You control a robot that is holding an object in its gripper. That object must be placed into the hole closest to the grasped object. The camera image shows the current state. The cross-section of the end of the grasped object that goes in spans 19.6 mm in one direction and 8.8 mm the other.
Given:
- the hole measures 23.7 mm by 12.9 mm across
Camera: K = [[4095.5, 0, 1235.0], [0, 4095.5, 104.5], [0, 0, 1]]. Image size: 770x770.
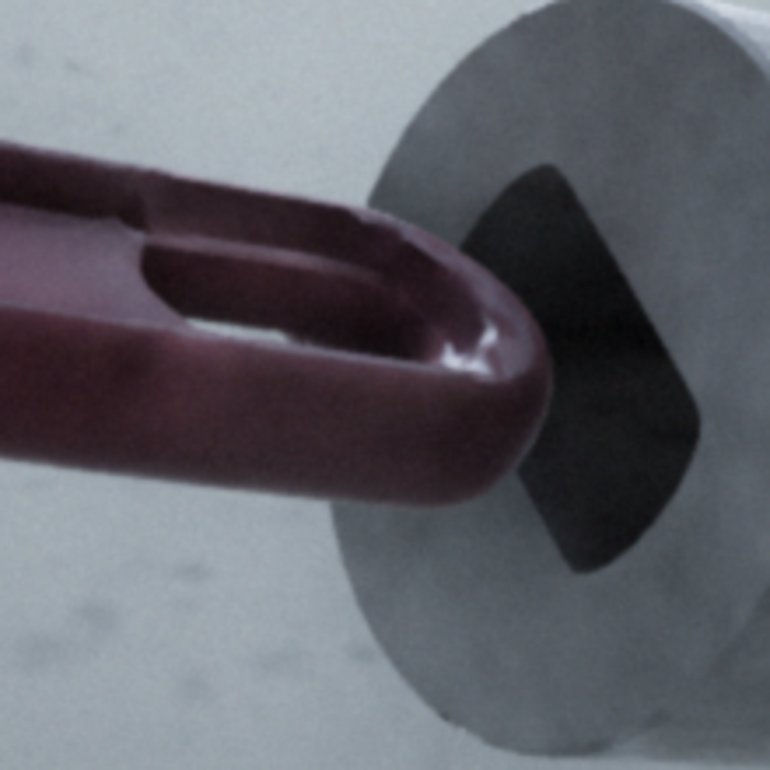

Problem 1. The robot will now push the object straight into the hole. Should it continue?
Not yet. Twist the object 8° clockwise, as seen from its rear end. Then slide it straight in.
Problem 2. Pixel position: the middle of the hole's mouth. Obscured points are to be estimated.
(564,364)
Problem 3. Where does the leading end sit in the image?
(514,379)
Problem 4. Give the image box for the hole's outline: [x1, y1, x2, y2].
[438, 165, 699, 572]
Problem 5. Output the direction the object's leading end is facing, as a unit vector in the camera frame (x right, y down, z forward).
[0.64, 0.17, 0.75]
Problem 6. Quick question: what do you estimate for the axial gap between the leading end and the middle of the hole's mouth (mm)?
2.3 mm
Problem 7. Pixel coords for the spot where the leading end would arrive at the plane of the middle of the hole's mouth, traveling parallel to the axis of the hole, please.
(547,383)
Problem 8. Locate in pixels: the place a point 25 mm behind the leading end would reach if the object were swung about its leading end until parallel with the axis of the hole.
(130,326)
